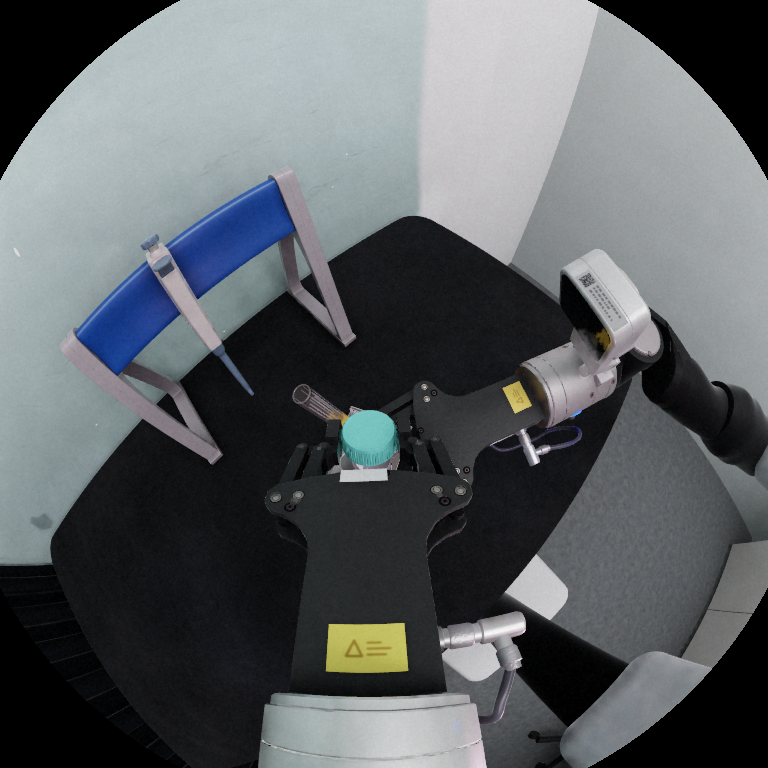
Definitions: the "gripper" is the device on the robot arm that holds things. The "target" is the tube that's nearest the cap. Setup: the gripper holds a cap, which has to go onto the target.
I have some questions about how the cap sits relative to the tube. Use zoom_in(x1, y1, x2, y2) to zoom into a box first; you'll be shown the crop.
zoom_in(300, 390, 400, 490)
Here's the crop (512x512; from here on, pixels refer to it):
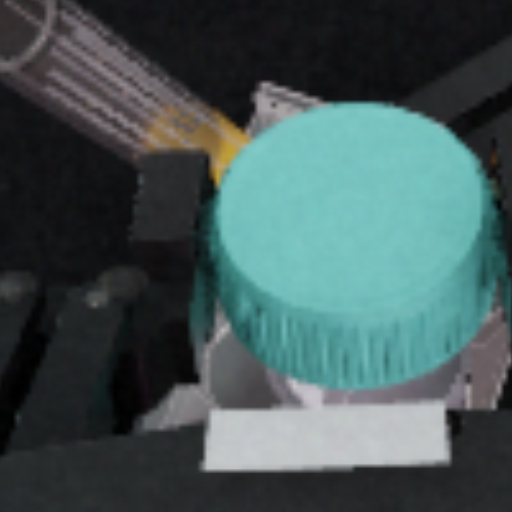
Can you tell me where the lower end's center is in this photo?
(357, 272)
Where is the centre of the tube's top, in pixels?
(366, 341)
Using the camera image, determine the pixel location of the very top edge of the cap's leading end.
(363, 164)
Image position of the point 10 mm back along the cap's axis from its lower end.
(351, 222)
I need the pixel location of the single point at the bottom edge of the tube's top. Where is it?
(365, 446)
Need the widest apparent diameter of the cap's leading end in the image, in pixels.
280 px
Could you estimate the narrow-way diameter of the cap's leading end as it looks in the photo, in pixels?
225 px
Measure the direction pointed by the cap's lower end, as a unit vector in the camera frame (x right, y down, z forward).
[0.03, 0.73, 0.68]
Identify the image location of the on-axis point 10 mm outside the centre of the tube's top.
(363, 329)
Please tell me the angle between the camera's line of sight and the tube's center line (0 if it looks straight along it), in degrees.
9.6°
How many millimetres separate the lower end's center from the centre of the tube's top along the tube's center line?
Unclear when looking along the axis: roughly 16 to 38 mm. A side view would settle it.
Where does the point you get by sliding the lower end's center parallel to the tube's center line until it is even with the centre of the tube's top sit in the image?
(364, 302)
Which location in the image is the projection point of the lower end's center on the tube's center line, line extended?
(359, 315)
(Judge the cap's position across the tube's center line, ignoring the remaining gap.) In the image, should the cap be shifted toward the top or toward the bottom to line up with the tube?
Toward the bottom
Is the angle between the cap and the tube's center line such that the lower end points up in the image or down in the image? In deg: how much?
down, 23.8°
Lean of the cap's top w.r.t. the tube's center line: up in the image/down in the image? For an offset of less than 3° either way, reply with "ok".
up
